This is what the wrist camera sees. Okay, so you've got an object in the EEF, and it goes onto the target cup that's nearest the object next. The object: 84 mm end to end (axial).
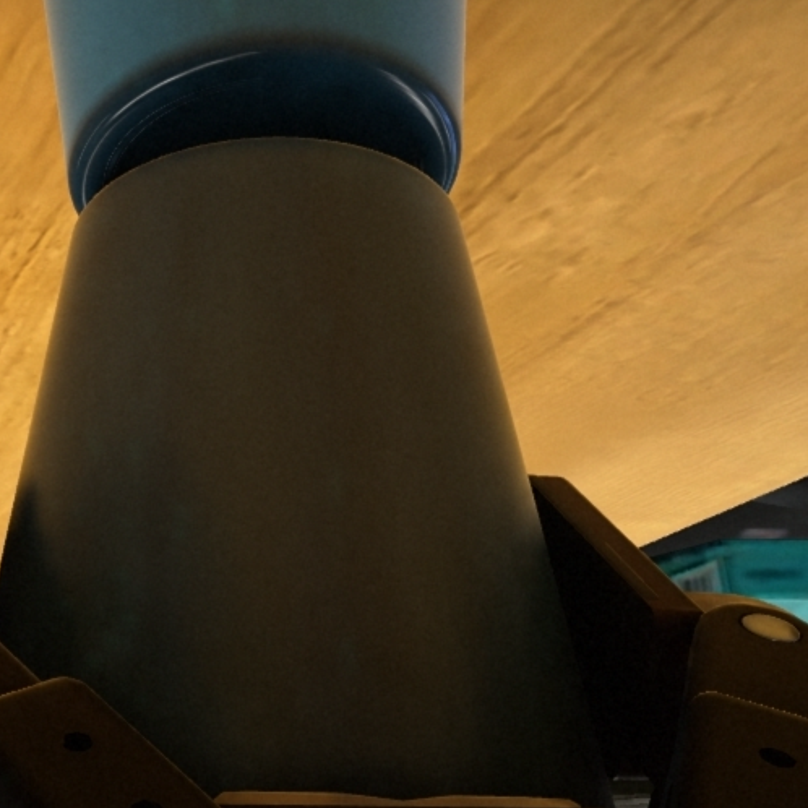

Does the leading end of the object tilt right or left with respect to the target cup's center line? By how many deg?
2.0° right
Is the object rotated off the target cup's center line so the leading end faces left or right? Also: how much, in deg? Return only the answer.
2.0° right
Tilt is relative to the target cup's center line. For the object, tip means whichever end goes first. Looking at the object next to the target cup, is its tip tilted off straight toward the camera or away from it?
Its tip is tilted off toward the camera.
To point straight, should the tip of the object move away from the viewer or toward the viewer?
away
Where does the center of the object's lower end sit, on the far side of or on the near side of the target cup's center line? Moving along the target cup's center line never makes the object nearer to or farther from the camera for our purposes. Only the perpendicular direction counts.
Far side
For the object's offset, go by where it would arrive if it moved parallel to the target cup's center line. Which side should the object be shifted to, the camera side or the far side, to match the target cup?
The camera side, 6.1 mm.
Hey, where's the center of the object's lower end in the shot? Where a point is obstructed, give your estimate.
(259, 238)
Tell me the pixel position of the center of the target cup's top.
(259, 191)
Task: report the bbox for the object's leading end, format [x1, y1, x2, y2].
[72, 130, 458, 319]
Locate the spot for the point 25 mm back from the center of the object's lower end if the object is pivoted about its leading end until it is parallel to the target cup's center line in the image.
(267, 388)
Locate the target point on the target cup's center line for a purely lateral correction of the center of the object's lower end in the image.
(261, 213)
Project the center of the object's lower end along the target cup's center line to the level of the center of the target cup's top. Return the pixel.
(258, 217)
